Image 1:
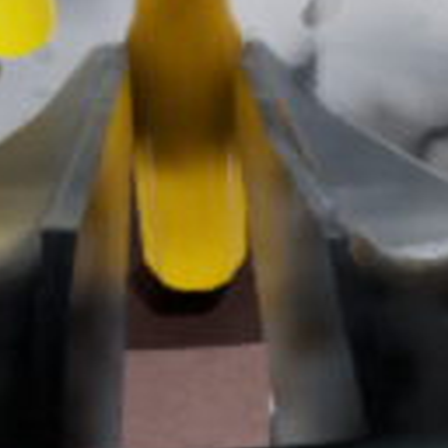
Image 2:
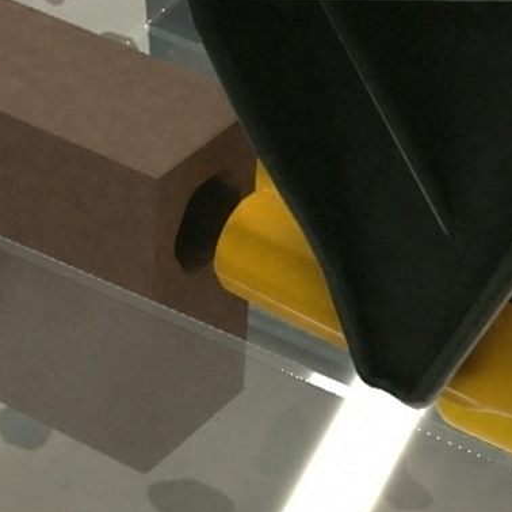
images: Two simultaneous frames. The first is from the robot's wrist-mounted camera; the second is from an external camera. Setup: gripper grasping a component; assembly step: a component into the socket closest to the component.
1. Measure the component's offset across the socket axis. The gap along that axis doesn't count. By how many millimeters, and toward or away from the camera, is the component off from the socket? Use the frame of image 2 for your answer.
3.7 mm toward the camera.
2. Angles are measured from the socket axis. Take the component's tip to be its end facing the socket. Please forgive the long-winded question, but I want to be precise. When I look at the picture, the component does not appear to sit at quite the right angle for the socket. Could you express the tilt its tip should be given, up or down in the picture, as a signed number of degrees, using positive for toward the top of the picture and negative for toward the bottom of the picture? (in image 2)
-2°
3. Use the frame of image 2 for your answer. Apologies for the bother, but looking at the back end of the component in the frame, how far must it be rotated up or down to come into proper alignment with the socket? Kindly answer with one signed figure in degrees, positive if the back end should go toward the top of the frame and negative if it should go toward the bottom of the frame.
+2°
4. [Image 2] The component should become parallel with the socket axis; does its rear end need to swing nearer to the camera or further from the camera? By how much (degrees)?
nearer, 2°
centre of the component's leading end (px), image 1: (195, 260)
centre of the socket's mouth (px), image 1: (182, 278)
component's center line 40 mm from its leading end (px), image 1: (185, 81)
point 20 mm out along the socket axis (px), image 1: (176, 206)
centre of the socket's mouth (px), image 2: (207, 222)
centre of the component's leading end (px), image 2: (239, 234)
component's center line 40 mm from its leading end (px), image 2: (447, 336)
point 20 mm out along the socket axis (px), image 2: (307, 266)
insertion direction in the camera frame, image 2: [-0.82, -0.36, 0.44]
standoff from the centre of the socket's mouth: 8.2 mm
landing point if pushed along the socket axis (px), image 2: (198, 217)
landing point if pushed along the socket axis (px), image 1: (197, 288)
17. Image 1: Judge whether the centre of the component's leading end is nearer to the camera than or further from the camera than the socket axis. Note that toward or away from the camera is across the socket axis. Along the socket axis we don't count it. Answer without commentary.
nearer
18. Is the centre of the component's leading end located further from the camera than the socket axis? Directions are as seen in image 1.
no
